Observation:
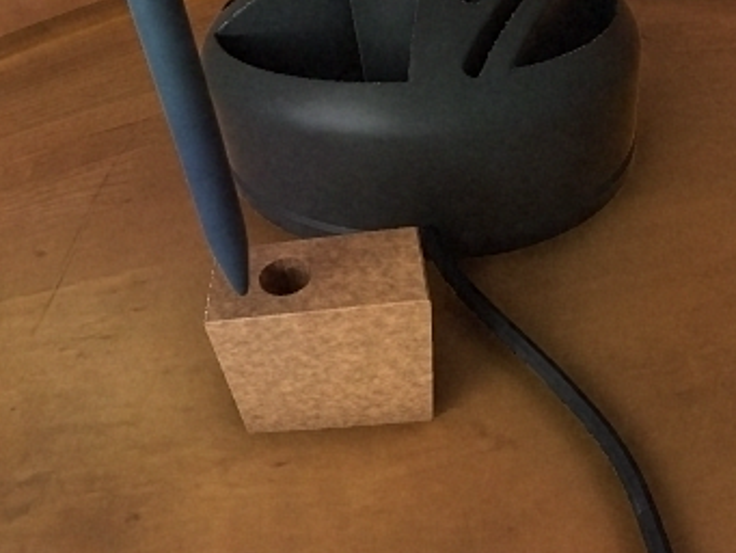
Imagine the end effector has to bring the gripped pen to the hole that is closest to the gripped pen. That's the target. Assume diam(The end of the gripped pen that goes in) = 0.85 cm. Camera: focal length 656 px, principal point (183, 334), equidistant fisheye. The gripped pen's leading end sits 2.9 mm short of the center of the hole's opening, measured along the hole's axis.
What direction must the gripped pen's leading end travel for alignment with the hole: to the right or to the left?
Right

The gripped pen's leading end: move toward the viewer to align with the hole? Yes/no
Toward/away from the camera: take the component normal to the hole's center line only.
No

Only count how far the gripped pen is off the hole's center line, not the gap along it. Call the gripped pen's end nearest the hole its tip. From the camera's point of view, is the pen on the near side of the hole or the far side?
The near side.

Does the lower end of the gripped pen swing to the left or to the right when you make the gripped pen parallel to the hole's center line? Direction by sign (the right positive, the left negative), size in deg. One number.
+1.9
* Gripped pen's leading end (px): (243, 293)
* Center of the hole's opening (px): (285, 276)
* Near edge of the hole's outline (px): (291, 294)
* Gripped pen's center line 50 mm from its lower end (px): (181, 86)
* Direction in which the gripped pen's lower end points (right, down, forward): [0.26, 0.67, 0.70]
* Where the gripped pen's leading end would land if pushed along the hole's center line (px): (246, 302)
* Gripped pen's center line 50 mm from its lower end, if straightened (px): (172, 89)
